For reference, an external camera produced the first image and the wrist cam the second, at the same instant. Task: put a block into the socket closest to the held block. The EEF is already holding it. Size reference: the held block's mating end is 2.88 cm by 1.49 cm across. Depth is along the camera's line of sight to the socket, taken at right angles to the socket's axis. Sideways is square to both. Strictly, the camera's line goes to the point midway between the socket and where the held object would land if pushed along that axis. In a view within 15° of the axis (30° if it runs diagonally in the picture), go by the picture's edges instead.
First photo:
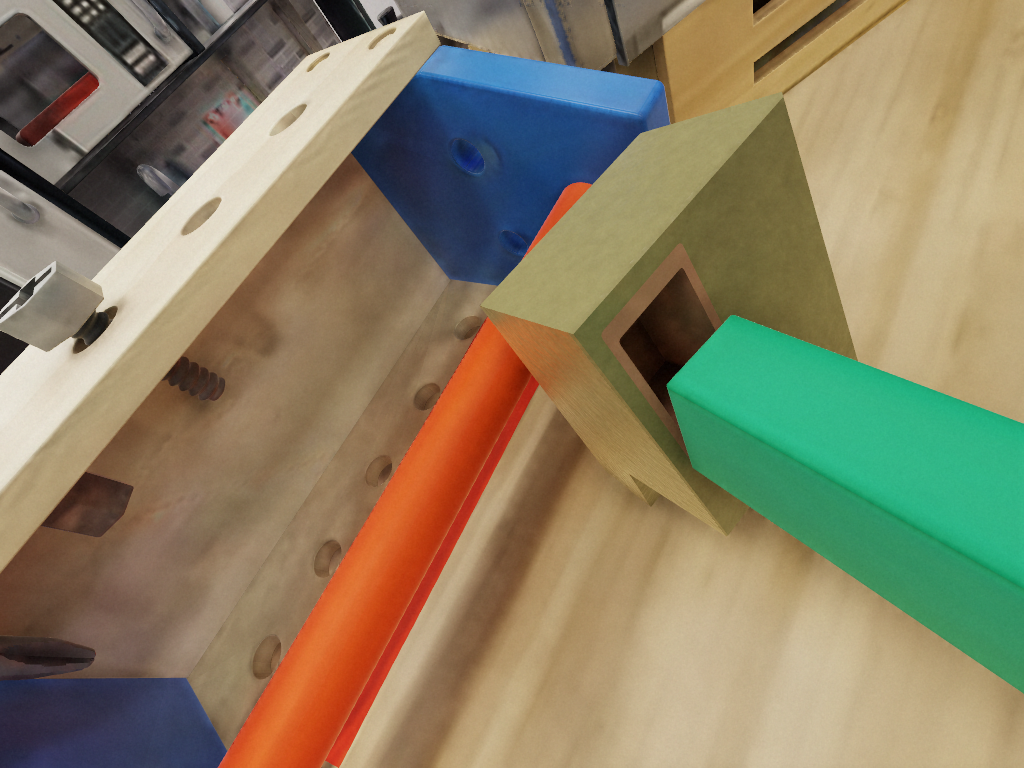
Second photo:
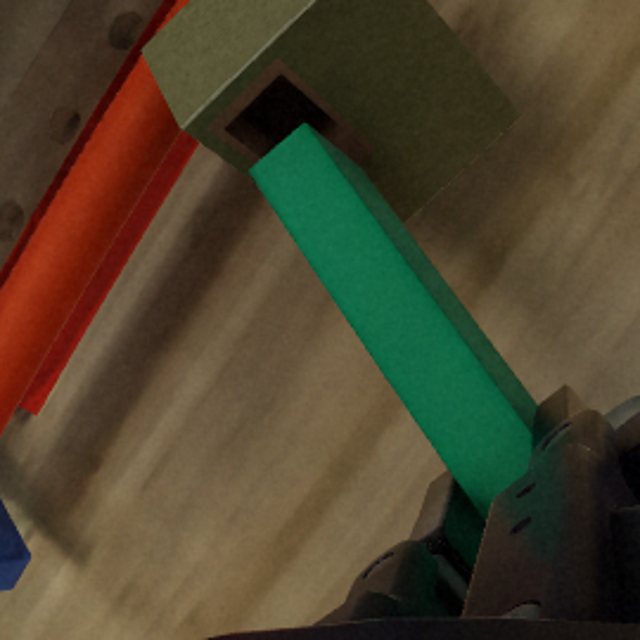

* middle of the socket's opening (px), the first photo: (687, 365)
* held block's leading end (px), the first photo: (708, 399)
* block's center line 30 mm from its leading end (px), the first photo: (928, 520)
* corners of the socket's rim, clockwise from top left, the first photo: (682, 266), (743, 384), (692, 447), (617, 340)
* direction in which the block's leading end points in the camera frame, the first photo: [-0.57, -0.45, 0.68]
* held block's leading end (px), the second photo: (307, 168)
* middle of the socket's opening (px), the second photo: (296, 137)
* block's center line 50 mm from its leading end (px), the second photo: (443, 361)
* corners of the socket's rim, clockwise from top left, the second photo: (223, 129), (281, 73), (362, 145), (309, 195)
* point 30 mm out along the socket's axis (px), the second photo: (358, 229)
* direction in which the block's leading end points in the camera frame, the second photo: [-0.53, -0.71, 0.46]
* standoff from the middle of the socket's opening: 0.4 cm
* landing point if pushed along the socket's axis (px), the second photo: (299, 156)
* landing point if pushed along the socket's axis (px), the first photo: (688, 392)
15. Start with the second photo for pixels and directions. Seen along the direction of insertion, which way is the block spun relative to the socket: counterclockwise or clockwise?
It's spun clockwise.
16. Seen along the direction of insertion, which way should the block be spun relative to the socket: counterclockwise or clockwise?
It should be spun counterclockwise.
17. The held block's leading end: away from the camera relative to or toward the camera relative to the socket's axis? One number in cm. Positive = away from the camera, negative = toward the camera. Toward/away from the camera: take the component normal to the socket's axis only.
0.5
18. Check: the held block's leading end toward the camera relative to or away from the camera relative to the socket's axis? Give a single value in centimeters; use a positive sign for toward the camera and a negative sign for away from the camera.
-0.5
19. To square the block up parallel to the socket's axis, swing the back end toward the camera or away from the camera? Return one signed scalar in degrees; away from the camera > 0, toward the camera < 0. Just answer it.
-15
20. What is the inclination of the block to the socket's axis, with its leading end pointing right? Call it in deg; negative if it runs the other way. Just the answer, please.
-1
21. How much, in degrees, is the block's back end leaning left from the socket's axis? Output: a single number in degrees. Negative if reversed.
-1
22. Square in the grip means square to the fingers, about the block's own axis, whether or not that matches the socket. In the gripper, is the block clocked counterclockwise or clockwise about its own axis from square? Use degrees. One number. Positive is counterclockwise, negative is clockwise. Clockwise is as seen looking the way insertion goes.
-1
